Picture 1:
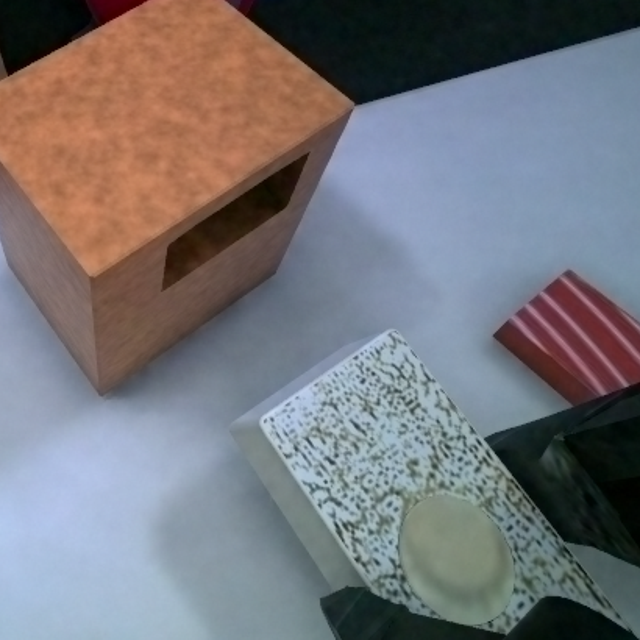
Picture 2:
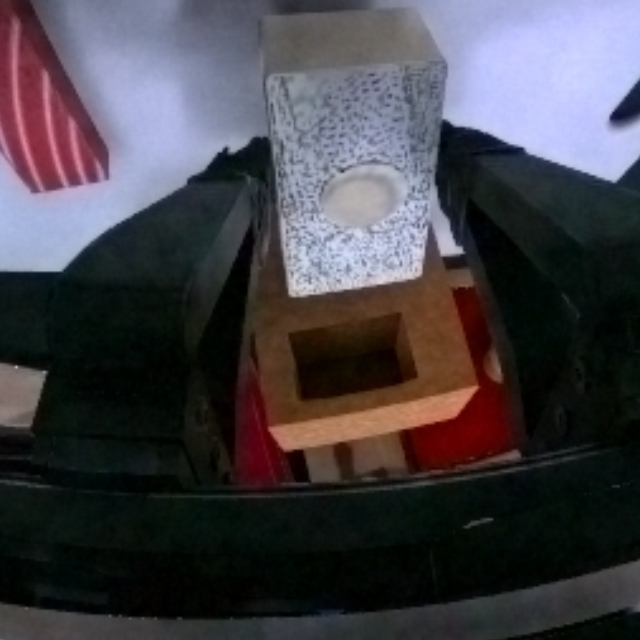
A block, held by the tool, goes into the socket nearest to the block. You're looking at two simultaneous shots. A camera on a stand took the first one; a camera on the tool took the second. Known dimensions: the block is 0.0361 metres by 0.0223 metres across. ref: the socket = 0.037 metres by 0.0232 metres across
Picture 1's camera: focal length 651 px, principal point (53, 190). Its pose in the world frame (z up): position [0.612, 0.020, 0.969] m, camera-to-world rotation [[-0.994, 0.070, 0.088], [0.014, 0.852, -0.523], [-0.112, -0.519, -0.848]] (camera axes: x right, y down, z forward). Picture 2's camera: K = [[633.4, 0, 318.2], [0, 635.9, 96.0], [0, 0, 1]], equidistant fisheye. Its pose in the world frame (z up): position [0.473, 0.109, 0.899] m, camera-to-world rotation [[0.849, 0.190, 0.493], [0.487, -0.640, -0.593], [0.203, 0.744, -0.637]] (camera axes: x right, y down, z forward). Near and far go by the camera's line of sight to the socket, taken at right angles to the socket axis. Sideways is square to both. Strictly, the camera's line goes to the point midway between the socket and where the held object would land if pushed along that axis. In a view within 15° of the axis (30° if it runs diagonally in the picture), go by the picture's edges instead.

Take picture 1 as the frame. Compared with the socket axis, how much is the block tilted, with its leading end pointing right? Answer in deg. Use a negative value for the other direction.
7.2
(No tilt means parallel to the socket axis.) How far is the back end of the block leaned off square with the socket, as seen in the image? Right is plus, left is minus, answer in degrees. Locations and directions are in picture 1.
-7.2°
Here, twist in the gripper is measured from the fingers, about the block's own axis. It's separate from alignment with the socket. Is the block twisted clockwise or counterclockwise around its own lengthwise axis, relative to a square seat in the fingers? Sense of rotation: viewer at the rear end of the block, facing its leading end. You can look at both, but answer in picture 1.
Counterclockwise
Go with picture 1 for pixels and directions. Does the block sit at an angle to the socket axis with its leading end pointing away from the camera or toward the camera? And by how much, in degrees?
Toward, 9.5°
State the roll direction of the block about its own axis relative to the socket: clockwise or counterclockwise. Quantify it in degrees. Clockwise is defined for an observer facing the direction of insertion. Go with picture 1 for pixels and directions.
Clockwise, 0.6°
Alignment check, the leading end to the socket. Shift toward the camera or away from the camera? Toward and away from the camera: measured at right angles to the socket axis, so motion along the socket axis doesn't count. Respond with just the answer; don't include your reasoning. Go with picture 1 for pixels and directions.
Toward
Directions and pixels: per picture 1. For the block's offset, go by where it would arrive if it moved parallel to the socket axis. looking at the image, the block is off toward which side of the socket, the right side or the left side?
the left side
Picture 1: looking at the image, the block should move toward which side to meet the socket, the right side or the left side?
the right side
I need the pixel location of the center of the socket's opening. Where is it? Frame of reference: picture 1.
(233, 223)
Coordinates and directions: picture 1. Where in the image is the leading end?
(306, 377)
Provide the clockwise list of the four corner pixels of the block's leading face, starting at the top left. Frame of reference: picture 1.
(225, 426), (347, 343), (394, 324), (256, 420)
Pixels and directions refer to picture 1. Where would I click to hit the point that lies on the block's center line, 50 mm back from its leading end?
(476, 613)
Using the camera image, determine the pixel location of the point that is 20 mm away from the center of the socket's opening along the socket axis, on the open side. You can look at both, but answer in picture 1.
(302, 295)
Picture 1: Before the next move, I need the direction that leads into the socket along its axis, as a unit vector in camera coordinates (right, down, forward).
[-0.55, -0.68, 0.49]
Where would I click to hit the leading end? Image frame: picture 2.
(348, 257)
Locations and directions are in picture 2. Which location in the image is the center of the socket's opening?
(351, 357)
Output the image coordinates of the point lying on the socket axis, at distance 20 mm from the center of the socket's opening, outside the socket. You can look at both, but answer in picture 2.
(351, 337)
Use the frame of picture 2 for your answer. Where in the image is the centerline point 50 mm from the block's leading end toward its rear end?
(348, 120)
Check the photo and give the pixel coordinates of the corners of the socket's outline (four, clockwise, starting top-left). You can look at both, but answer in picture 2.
(286, 333), (402, 311), (419, 380), (297, 403)
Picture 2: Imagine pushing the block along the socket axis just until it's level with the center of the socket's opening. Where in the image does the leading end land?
(349, 298)
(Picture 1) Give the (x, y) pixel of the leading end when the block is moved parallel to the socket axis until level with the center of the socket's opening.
(210, 271)
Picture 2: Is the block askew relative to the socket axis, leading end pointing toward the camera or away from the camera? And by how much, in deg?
Toward, 11.9°
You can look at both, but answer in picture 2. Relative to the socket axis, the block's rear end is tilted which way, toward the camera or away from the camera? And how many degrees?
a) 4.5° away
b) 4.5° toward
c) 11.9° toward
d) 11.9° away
d
